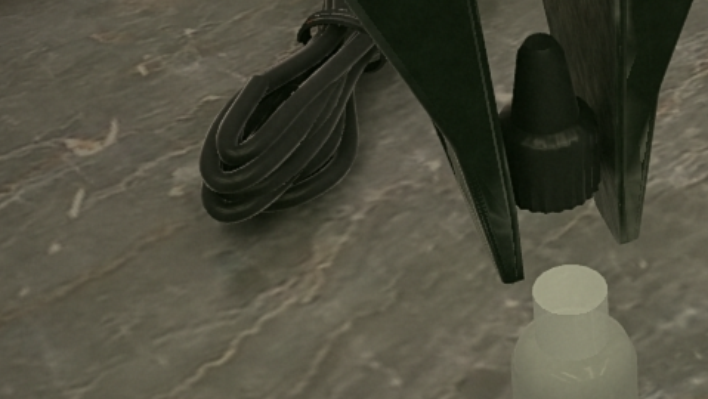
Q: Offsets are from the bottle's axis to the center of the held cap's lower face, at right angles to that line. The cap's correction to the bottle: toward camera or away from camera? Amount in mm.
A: Away from camera, 0.6 mm.

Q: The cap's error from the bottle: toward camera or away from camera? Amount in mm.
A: Toward camera, 0.6 mm.

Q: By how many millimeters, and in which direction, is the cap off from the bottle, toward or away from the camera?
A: 0.6 mm toward the camera

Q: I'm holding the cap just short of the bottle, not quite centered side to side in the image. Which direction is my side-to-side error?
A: Leftward.
